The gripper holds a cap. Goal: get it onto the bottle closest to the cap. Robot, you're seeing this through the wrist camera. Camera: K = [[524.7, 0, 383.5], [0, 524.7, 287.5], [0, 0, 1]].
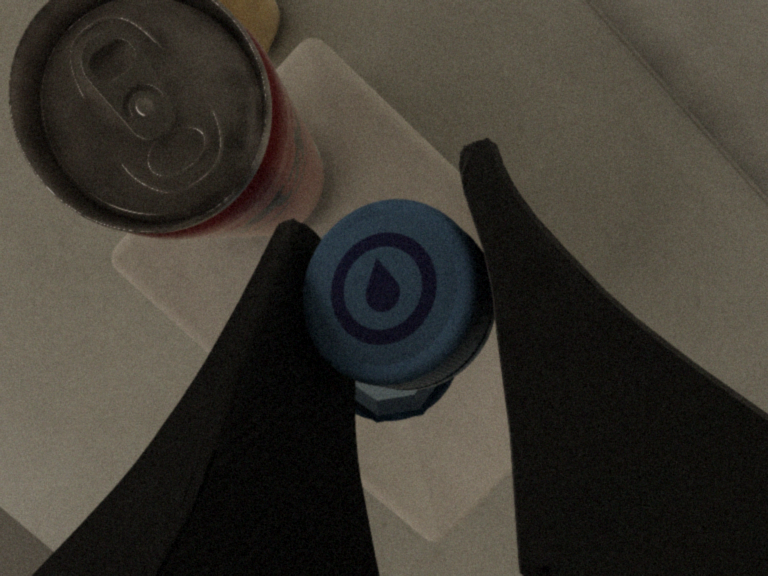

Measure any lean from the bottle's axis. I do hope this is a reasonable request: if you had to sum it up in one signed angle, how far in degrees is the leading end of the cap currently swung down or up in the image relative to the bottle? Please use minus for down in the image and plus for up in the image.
-17°
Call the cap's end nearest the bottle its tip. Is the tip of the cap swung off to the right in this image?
Yes.
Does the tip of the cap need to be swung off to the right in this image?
No.
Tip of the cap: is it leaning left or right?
Right.
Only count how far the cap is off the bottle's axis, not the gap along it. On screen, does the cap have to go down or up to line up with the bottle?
Down
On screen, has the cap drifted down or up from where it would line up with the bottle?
Up
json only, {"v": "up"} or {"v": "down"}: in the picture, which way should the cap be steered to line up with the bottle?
{"v": "down"}
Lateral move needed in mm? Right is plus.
-3.0 mm
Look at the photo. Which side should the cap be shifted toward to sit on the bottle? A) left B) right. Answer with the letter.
A
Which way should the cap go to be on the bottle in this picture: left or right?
left
